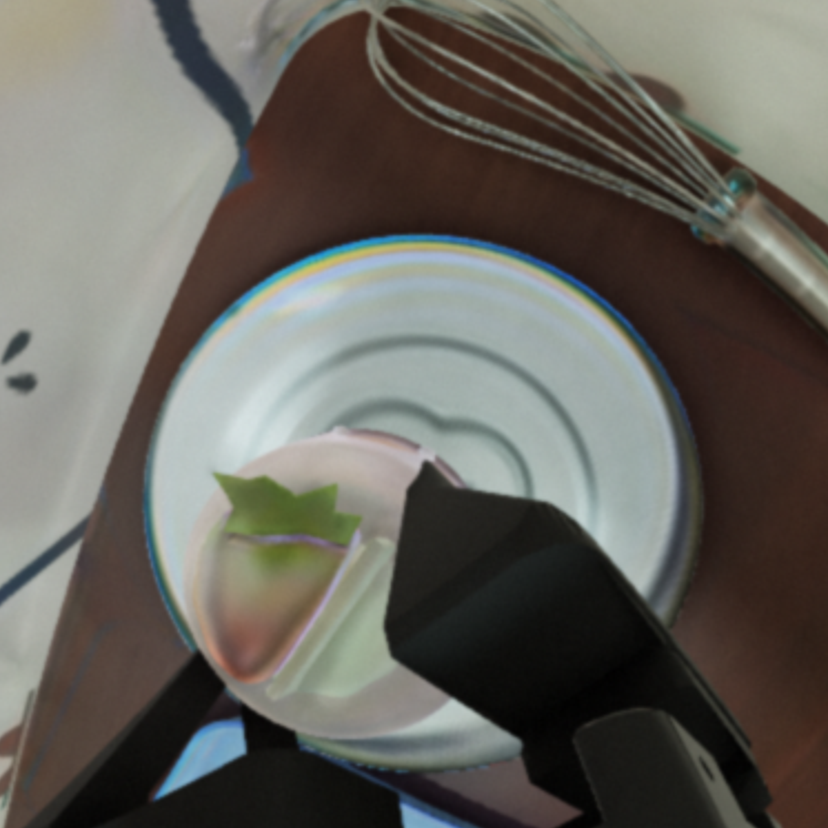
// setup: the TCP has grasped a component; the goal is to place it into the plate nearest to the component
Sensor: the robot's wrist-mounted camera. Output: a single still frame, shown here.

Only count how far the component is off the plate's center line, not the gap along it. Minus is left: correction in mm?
14 mm
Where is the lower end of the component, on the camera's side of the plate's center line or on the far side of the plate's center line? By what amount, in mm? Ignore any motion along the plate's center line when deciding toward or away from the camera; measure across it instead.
Camera's side, 11 mm
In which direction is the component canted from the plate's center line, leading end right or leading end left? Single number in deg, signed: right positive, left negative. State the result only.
3
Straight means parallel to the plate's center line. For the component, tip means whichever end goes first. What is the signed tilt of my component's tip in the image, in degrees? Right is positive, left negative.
3°
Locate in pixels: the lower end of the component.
[358, 559]
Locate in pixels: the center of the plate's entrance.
[413, 543]
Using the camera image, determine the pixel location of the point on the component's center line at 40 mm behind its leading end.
[314, 625]
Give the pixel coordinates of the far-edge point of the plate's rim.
[330, 753]
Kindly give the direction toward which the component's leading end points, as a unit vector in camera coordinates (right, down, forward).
[0.28, -0.09, 0.96]
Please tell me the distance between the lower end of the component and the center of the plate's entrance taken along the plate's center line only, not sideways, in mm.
52 mm
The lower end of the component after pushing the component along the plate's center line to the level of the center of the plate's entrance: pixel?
[385, 502]
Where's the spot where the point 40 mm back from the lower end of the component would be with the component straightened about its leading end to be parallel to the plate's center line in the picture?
[322, 633]
